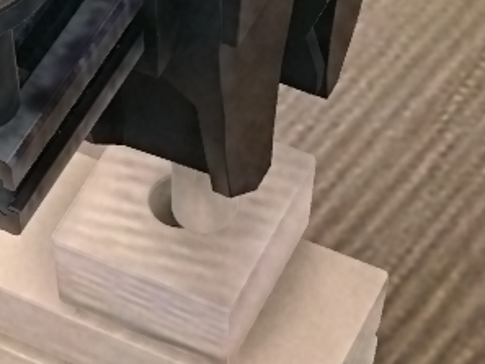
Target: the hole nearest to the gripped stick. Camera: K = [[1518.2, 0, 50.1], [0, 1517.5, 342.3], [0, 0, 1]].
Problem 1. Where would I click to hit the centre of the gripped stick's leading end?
x=204, y=207
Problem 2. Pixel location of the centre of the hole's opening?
x=182, y=198
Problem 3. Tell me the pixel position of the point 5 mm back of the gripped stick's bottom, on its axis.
x=205, y=186
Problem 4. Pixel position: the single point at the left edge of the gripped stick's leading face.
x=171, y=207
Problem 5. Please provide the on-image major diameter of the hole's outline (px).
66 px
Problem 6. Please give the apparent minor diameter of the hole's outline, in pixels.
53 px
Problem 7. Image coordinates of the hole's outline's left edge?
x=148, y=198
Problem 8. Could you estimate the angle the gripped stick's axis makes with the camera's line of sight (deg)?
36°
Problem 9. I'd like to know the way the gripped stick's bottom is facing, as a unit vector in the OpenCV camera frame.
[0.07, 0.51, 0.86]
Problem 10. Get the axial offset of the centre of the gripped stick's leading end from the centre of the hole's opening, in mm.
5.1 mm
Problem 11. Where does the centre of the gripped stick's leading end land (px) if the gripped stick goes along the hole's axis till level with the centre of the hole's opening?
x=204, y=229
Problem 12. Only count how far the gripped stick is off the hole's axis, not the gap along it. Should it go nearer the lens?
No
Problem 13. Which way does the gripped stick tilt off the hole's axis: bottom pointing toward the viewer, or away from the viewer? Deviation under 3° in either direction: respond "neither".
neither
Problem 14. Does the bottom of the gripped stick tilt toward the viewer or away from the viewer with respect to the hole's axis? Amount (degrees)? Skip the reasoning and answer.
away, 1°
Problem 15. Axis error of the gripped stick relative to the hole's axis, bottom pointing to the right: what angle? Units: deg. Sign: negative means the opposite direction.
0
